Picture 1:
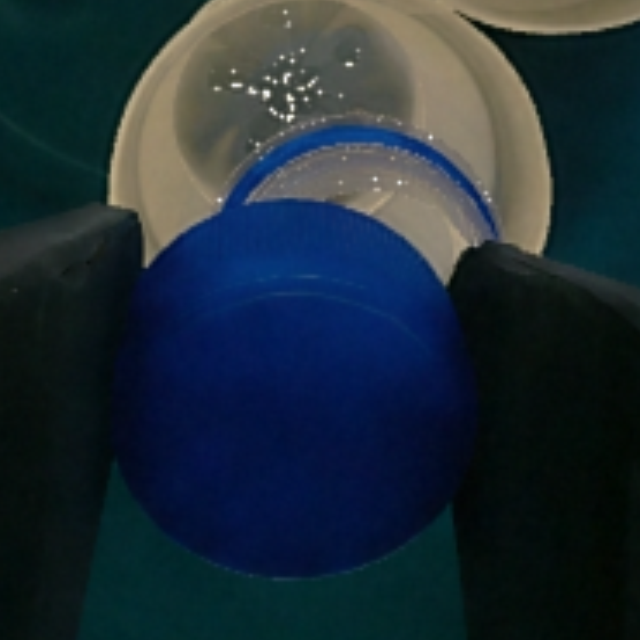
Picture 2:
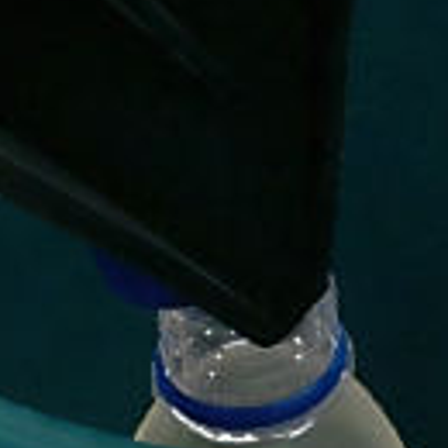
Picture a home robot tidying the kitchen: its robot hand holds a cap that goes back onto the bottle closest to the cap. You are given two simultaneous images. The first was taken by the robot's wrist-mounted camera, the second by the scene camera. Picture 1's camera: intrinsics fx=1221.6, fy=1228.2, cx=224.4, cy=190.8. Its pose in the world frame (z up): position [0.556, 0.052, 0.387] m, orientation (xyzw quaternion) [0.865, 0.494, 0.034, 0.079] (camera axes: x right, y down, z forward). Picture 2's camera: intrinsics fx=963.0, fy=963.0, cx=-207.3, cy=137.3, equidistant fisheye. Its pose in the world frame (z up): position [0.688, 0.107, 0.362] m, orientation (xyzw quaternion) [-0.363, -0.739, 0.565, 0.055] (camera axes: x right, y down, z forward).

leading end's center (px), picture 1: (287, 357)
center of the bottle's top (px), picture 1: (368, 306)
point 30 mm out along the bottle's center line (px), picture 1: (410, 421)
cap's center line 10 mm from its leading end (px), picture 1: (293, 417)
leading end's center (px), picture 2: (196, 235)
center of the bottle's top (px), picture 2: (244, 281)
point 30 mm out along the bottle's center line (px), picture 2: (218, 95)
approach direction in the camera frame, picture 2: [0.33, 0.87, 0.36]
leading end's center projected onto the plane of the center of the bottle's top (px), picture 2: (200, 267)
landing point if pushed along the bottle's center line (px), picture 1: (285, 338)

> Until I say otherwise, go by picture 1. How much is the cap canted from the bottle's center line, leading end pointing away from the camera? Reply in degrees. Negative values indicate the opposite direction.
-11

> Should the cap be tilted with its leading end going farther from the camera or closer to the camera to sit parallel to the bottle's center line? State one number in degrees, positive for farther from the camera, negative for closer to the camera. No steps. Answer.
11

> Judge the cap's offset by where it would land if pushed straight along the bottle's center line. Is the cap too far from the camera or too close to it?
Too far from the camera, by 1.3 mm.

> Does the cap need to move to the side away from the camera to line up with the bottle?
No
